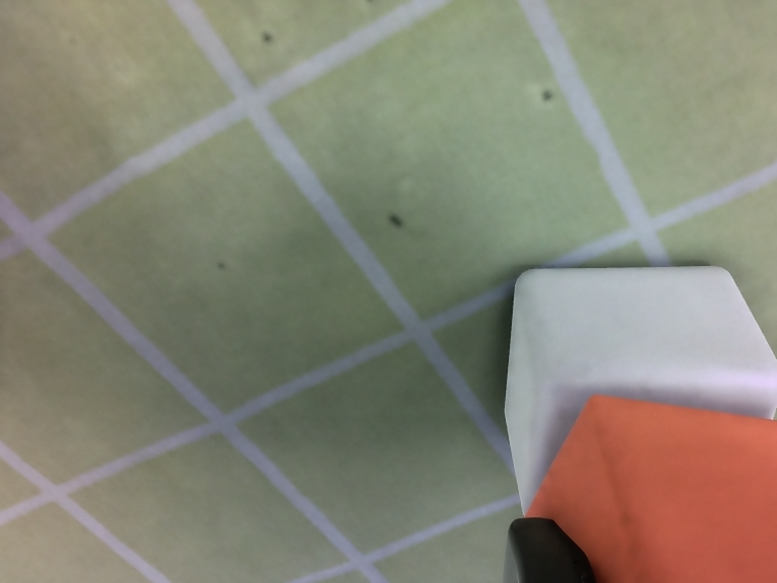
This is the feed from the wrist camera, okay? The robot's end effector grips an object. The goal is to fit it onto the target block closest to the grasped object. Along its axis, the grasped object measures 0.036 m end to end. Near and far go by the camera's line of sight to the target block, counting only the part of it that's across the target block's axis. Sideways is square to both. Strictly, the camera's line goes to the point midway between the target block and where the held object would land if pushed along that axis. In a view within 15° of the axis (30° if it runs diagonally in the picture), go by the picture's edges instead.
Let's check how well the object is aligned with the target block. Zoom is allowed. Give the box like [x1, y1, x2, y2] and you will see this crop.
[337, 143, 777, 583]
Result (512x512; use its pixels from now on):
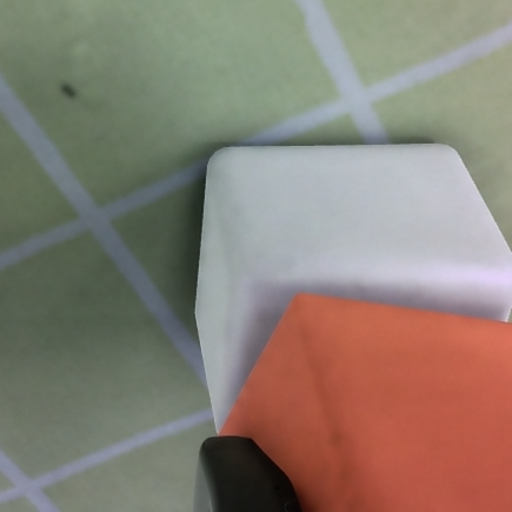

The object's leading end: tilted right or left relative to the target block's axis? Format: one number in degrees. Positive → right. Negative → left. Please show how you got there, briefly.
Leading end at [378, 406]
10 mm back along its center line: [401, 480]
If it were straight, that would be at [401, 476]
The difference has a component of 1.6 px left
At about 9.25 px/mm, that's 1.6 / 9.25 = 0.2 mm
Its back end leans asin(0.2 / 10) = 1° that way, so its leading end points right
=> 1

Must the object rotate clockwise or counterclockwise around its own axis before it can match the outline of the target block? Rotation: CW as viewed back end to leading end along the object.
Counterclockwise

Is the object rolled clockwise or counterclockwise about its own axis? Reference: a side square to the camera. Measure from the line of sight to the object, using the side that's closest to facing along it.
Clockwise

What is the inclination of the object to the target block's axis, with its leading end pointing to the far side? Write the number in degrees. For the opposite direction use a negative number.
-5

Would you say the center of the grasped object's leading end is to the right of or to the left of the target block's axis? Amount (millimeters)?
Right, 0.4 mm

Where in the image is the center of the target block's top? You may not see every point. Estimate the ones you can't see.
[363, 373]

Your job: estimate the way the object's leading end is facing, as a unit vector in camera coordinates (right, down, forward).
[-0.03, -0.66, 0.75]

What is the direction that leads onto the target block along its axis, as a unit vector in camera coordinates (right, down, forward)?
[-0.02, -0.60, 0.80]

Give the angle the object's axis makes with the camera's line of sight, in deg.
56°

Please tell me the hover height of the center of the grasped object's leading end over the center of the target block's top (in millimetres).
5.8 mm

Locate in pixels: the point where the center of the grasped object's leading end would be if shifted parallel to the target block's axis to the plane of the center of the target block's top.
[366, 369]
